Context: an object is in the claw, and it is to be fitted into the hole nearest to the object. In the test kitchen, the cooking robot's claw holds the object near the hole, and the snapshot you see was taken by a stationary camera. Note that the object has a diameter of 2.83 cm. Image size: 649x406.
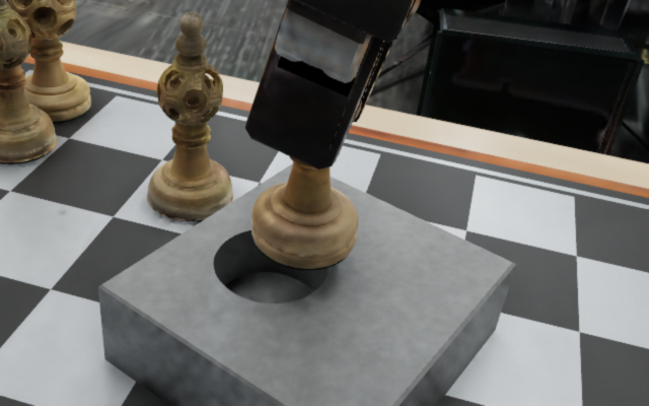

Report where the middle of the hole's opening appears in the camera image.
(270, 263)

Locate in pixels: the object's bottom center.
(303, 237)

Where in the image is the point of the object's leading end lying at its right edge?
(355, 242)

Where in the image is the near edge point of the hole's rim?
(265, 303)

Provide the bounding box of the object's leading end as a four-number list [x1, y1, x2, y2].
[251, 207, 354, 271]

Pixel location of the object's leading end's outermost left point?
(250, 232)

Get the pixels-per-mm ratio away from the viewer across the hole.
2.4

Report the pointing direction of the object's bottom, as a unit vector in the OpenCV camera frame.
[-0.11, 0.82, 0.56]

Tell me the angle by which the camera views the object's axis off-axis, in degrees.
53°

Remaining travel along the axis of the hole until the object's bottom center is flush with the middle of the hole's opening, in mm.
8.1 mm

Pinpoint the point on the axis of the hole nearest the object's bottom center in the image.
(272, 240)

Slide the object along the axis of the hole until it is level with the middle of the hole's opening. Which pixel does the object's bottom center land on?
(300, 260)

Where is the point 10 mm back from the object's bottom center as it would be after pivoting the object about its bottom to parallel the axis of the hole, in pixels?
(306, 207)

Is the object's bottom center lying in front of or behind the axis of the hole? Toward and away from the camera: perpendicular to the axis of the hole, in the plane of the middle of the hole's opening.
Behind

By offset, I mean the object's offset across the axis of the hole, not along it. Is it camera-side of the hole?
No.

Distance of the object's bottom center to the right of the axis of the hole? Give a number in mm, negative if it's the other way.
8.1

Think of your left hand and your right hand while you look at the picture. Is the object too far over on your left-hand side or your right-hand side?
It's too far over on the right-hand side.

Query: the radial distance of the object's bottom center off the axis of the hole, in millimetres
8.4 mm
